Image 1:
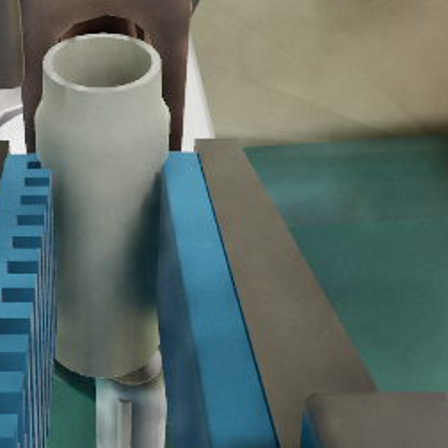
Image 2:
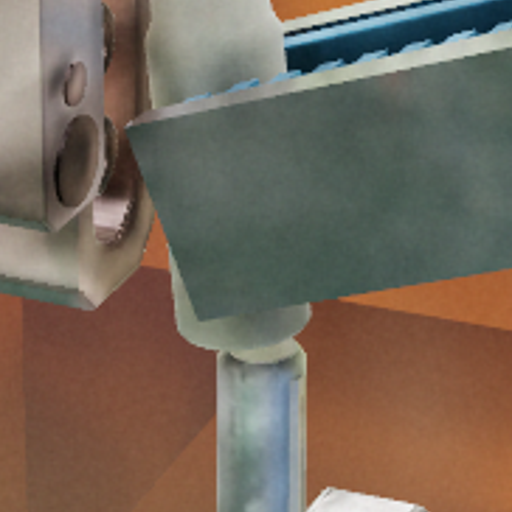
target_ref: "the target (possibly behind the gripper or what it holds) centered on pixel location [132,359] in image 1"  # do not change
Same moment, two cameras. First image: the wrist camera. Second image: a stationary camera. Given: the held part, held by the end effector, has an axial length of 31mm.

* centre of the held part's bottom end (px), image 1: x=103, y=339
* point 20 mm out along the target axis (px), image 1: x=135, y=215
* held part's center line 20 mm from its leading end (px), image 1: x=102, y=171
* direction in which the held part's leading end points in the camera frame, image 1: [0.02, 0.76, 0.65]
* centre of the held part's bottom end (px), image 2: x=244, y=325
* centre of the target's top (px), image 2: x=261, y=344
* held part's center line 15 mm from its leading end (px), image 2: x=226, y=156
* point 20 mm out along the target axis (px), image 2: x=262, y=124
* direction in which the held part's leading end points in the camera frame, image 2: [0.09, 0.92, 0.39]
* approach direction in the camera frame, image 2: [0.00, 0.90, 0.44]
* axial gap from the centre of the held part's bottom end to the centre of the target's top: 3.1 mm
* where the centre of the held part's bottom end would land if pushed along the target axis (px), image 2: x=244, y=358
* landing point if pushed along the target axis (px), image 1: x=103, y=358

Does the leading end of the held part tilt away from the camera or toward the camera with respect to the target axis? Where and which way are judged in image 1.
toward

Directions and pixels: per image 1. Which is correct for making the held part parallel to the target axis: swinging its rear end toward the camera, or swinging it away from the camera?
toward

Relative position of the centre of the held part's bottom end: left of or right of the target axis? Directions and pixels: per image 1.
left

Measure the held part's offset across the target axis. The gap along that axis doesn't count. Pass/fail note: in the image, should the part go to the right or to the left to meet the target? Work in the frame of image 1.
To the right

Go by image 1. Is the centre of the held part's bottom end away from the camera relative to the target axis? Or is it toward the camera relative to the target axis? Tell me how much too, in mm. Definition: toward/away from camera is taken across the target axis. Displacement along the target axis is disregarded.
away, 0.1 mm

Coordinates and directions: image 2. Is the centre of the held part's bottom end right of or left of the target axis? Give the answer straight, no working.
left

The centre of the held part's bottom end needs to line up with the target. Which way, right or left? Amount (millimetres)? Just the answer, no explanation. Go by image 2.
right, 1.4 mm

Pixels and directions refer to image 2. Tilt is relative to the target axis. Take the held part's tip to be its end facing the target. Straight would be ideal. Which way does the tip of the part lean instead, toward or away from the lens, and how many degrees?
Toward the lens, 3°

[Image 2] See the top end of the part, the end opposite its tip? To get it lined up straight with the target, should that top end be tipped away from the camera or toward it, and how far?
Toward the camera, 3 degrees.

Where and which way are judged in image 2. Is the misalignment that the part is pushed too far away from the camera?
No
